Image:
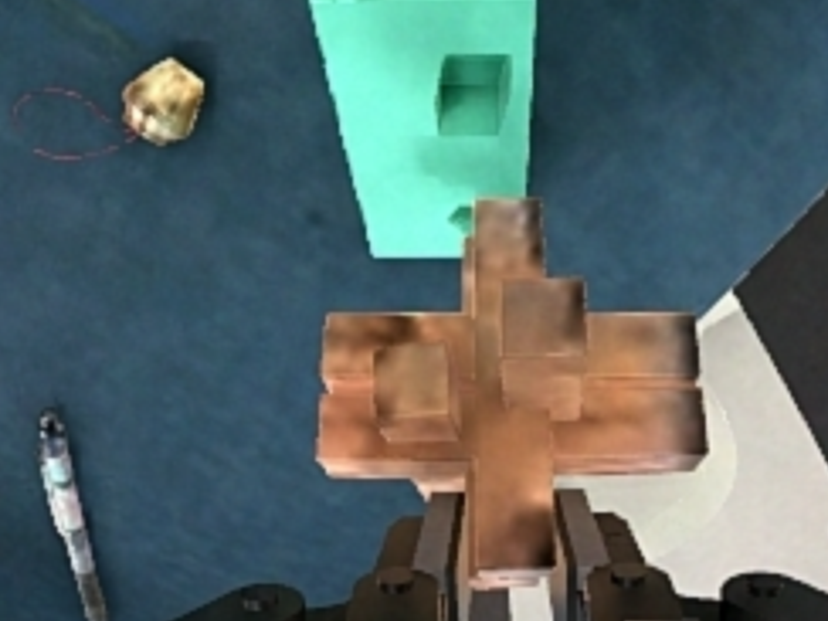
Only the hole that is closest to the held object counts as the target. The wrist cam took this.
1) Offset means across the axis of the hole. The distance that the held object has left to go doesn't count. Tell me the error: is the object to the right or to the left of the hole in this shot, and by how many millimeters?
To the right, 6.2 millimeters

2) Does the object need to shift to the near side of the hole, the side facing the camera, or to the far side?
near
